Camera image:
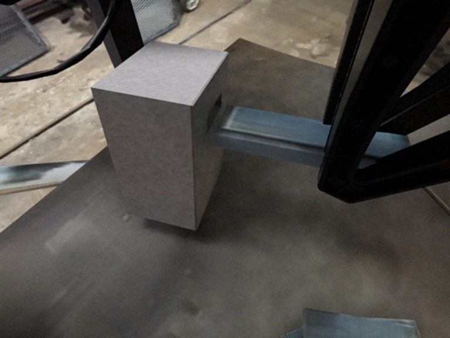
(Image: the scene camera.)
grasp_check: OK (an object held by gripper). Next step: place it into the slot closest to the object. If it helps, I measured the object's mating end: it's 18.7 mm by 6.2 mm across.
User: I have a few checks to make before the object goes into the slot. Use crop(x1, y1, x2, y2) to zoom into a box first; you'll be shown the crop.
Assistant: crop(160, 0, 430, 270)
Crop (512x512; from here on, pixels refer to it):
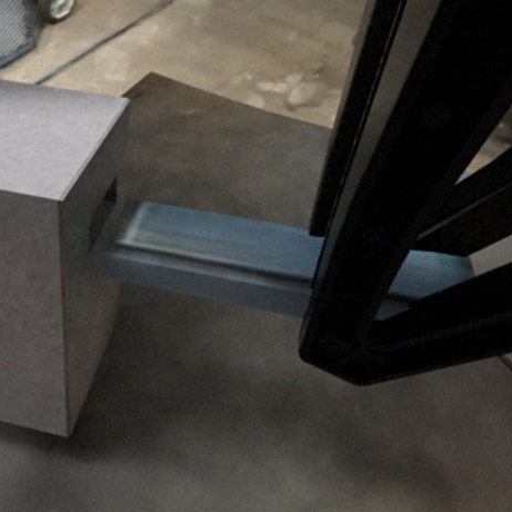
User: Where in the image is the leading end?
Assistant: [116, 234]
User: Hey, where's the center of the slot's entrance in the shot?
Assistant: [103, 211]
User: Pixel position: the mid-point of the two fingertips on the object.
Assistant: [339, 314]
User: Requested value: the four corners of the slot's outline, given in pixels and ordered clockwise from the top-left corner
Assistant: [117, 172], [116, 202], [88, 254], [89, 222]
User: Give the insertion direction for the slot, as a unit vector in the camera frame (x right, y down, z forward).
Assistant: [-0.97, -0.21, 0.15]
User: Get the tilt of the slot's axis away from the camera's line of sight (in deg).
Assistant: 77 degrees
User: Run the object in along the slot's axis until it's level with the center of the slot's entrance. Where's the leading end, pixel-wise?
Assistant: [97, 231]
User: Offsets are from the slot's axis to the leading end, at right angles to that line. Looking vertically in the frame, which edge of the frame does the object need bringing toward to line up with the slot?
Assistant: The top edge
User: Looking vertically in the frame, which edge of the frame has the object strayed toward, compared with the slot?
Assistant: The bottom edge
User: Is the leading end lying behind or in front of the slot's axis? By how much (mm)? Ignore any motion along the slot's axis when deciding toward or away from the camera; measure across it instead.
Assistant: In front, 3 mm
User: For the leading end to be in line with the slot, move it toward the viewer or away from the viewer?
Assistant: Away
